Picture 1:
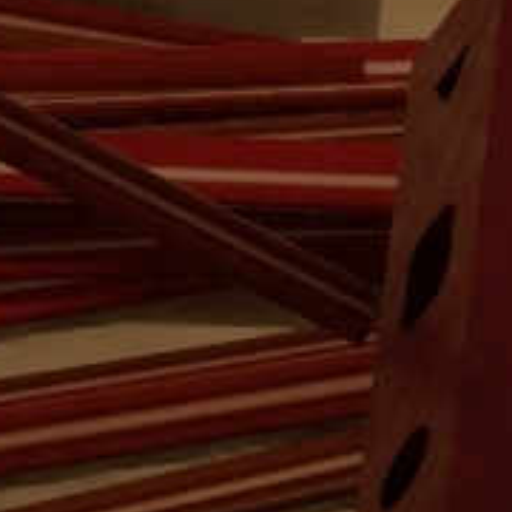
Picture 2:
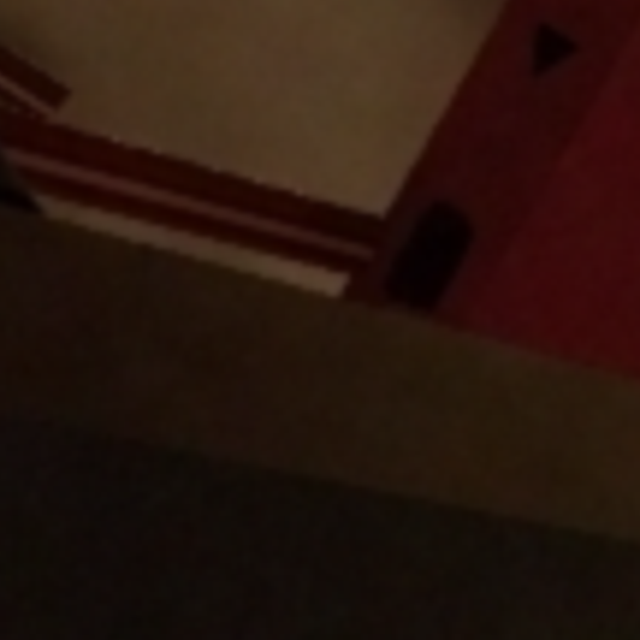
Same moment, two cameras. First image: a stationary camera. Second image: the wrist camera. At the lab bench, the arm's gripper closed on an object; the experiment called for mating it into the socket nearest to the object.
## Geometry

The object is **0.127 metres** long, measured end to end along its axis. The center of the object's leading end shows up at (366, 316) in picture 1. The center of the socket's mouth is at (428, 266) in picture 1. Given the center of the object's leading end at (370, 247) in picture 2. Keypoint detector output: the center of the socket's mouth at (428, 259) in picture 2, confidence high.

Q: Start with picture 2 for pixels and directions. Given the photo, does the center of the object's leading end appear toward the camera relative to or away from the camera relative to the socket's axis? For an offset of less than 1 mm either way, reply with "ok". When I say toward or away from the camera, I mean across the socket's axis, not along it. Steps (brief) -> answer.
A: Picture 2: leading end at (370, 247), socket at (428, 259)
Picture 1: leading end at (366, 316), socket at (428, 266)
Let g be the gap along the axis, d the offset away from picture 2's camera, and s the offset downward in picture 2
s ≈ 0.4 mm
In picture 2 it looks 5.2 mm out along the axis: 0.63 g + 0.77 d = 5.2
In picture 1 it looks 2.2 mm out along the axis: 0.96 g + 0.08 d - 0.26 s = 2.2
Solving: g = 2.0 mm, d = 5.1 mm
=> away
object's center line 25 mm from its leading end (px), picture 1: (52, 154)
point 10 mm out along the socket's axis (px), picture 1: (303, 201)
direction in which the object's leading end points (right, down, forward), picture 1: [0.86, 0.45, 0.23]
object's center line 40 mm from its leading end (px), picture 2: (46, 157)
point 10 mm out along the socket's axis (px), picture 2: (355, 238)
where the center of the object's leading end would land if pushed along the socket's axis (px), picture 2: (384, 251)
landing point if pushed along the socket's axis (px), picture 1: (390, 329)
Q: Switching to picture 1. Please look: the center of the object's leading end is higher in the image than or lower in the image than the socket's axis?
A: lower
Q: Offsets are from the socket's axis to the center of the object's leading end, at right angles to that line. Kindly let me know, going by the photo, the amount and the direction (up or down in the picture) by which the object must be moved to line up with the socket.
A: Up, 5.0 mm
